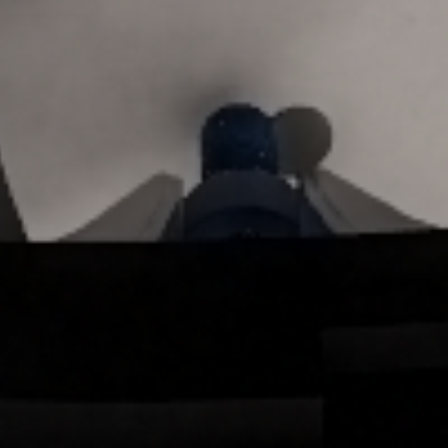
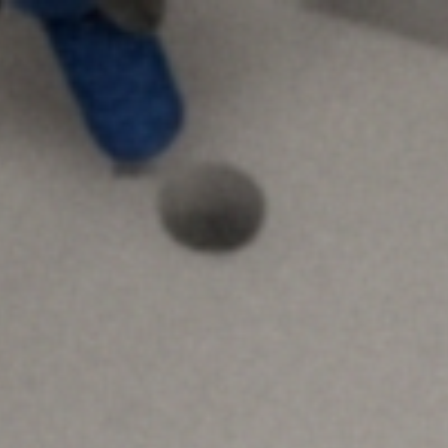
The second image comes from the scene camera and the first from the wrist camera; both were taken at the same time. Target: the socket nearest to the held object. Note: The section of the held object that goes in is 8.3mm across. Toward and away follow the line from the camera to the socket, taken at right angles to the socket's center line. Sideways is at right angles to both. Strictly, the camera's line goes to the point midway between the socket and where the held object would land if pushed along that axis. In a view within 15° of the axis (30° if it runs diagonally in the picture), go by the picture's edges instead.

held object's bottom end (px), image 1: [237, 134]
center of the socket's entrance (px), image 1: [294, 142]
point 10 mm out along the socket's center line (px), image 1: [324, 179]
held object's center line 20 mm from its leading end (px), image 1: [242, 221]
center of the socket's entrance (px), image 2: [211, 206]
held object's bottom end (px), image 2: [138, 122]
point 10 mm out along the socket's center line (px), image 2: [213, 138]
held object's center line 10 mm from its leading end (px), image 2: [105, 42]
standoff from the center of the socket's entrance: 3.5 mm
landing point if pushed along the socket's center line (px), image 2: [139, 145]
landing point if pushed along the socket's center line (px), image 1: [228, 122]
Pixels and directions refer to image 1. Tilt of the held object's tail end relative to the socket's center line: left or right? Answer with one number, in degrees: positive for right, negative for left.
-13
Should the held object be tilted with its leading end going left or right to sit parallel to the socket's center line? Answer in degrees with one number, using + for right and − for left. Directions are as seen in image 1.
-13
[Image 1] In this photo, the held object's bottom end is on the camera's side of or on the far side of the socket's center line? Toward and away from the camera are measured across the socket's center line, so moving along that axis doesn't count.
camera's side
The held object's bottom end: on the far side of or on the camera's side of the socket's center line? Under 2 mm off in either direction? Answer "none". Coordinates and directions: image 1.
camera's side
